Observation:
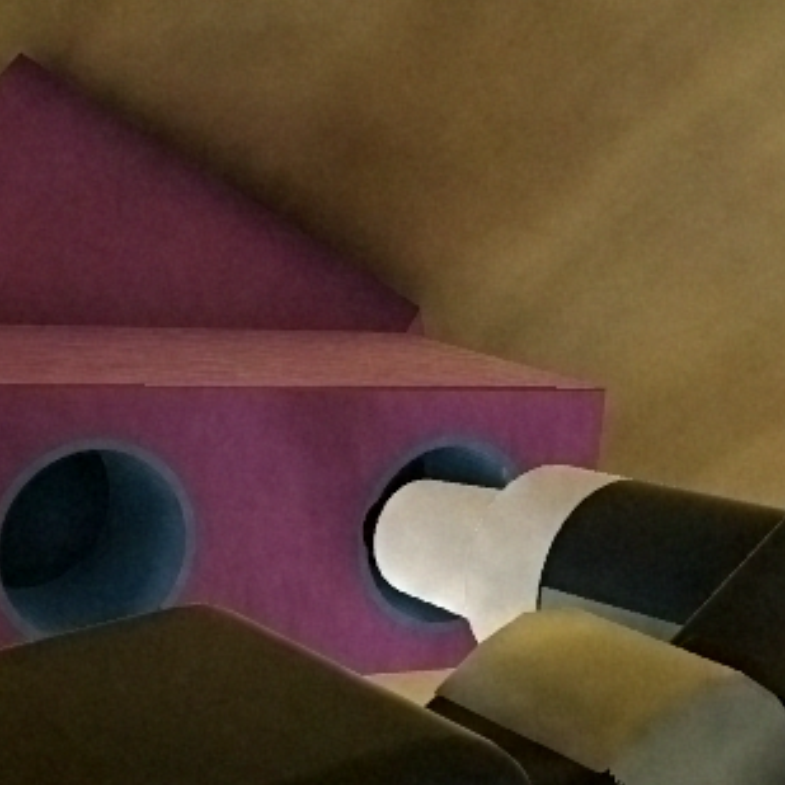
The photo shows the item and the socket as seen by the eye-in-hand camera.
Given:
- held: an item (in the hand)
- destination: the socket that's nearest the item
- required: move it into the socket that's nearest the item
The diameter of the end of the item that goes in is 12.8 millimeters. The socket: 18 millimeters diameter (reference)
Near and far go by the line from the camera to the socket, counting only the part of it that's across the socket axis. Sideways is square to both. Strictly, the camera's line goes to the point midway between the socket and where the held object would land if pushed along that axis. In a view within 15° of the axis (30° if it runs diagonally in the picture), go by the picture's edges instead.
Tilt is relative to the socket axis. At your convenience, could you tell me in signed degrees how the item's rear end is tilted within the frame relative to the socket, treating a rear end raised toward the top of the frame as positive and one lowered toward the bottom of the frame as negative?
+6°
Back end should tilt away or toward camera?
toward
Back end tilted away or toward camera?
away
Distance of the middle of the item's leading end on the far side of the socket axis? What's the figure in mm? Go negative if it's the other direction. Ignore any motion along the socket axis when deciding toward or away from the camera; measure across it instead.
-12.0
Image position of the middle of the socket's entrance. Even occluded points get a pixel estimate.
(447, 534)
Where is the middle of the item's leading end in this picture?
(377, 524)
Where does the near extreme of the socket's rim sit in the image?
(376, 502)
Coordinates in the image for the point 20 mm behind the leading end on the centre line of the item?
(524, 564)
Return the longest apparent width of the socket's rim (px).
181 px
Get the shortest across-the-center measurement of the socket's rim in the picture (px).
150 px
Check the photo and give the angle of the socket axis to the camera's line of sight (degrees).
34°
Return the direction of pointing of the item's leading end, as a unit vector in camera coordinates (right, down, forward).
[-0.60, -0.16, 0.79]
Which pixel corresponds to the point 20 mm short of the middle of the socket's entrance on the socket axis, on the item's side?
(560, 585)
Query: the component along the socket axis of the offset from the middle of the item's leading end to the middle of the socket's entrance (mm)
6.5 mm
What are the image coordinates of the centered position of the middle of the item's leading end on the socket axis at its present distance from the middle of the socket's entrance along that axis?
(481, 550)
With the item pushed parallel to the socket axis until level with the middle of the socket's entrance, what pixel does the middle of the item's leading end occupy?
(344, 509)
